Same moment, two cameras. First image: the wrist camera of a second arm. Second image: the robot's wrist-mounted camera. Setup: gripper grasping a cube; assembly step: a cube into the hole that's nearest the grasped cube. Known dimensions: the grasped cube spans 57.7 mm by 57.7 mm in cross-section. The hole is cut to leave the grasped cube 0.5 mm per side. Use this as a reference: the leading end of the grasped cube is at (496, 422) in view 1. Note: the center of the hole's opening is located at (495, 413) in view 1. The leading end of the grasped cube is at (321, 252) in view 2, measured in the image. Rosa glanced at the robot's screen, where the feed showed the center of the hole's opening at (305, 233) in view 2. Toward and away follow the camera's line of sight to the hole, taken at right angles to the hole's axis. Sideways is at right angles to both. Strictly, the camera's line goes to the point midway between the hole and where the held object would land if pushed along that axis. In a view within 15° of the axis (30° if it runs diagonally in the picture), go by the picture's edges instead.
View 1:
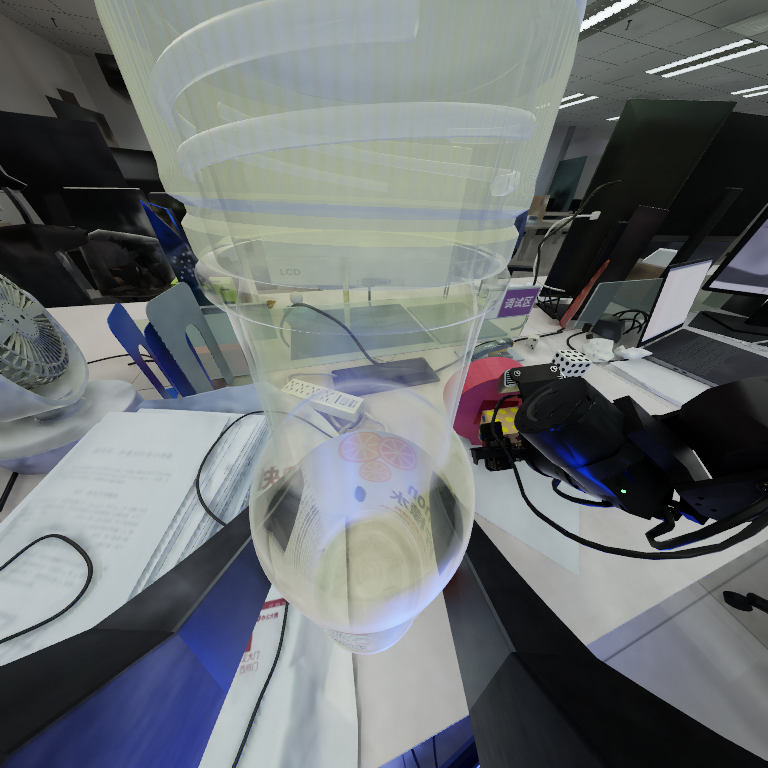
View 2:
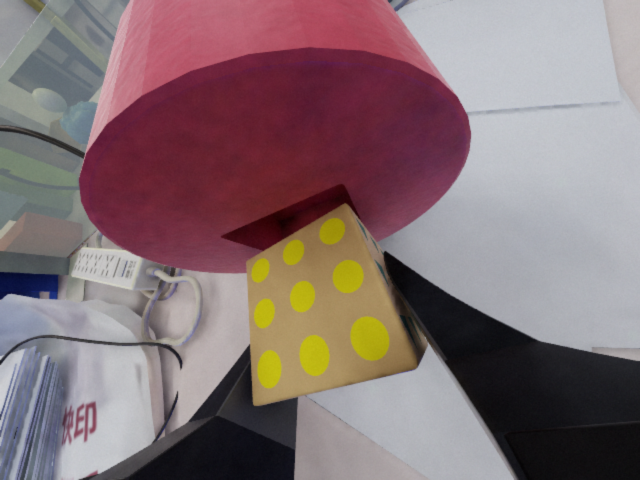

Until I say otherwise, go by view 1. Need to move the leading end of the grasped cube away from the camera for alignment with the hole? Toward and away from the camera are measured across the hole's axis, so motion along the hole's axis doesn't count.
No
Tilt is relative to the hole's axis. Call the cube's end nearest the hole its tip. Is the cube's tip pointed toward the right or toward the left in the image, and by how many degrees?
Toward the left, 10.1°
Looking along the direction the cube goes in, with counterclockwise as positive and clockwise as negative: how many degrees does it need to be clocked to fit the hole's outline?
-6.6°
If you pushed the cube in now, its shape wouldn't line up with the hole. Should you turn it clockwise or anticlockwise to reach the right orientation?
Turn it clockwise.
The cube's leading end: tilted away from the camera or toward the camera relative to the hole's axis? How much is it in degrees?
5.6° away
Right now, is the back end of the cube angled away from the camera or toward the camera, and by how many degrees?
Toward the camera, 5.6 degrees
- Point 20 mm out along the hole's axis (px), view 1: (499, 422)
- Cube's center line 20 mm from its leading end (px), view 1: (502, 430)
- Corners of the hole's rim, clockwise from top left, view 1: (482, 400), (519, 401), (506, 425), (472, 424)
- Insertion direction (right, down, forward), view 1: [0.01, -0.64, 0.77]
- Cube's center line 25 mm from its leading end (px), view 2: (333, 295)
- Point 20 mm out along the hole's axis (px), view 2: (313, 268)
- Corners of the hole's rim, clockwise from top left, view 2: (218, 236), (343, 182), (365, 230), (286, 258)
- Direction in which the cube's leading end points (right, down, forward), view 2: [-0.24, -0.82, 0.52]
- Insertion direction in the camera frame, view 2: [-0.23, -0.91, 0.34]
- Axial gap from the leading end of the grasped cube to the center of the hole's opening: 10.0 mm
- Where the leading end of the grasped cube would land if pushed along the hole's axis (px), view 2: (317, 236)
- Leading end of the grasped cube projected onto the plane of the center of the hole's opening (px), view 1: (494, 417)
